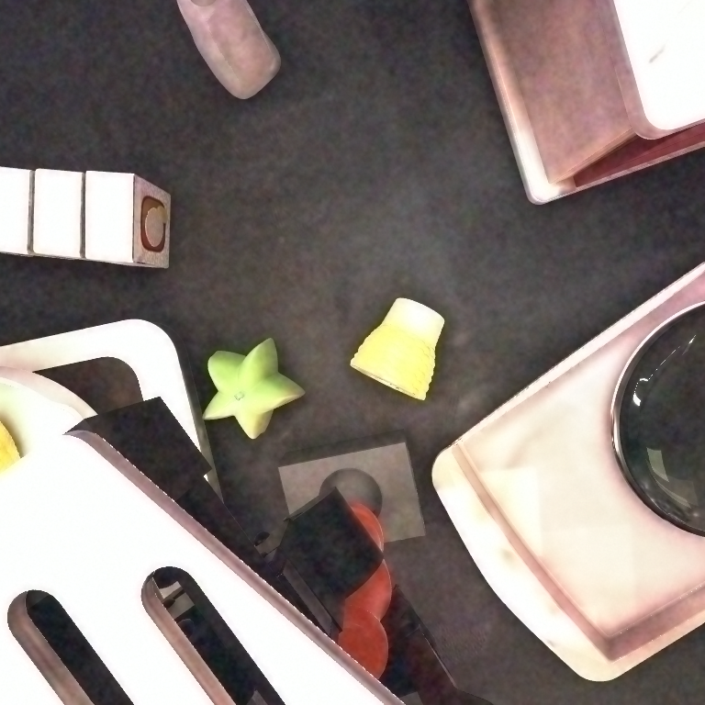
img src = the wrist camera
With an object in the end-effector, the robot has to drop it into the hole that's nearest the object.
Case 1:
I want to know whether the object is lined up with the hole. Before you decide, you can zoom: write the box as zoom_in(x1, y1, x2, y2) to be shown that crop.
zoom_in(150, 325, 530, 705)
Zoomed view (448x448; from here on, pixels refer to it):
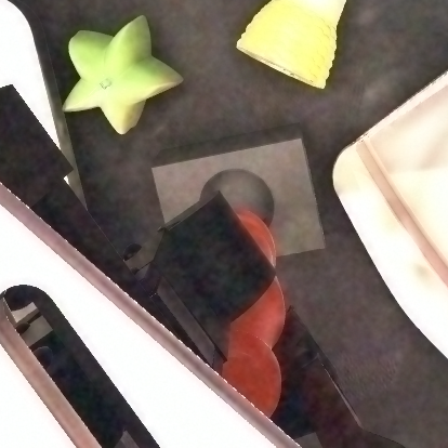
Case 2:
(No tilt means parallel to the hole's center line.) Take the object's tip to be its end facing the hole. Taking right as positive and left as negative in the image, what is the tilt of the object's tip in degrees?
-3°
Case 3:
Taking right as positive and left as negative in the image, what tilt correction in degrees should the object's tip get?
3°
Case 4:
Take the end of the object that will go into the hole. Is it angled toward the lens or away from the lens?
Away from the lens
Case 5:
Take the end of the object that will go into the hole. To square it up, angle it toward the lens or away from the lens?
Toward the lens
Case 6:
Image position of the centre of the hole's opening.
x=236, y=206
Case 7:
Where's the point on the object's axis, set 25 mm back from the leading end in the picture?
x=232, y=283
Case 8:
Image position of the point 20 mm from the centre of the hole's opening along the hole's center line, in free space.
x=233, y=228
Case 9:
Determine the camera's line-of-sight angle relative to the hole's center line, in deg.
24
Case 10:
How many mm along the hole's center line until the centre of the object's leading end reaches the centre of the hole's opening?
35.0 mm
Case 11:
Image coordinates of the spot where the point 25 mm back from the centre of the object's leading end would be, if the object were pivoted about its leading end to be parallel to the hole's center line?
x=226, y=288
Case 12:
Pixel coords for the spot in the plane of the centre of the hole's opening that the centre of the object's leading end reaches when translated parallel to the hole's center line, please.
x=238, y=207
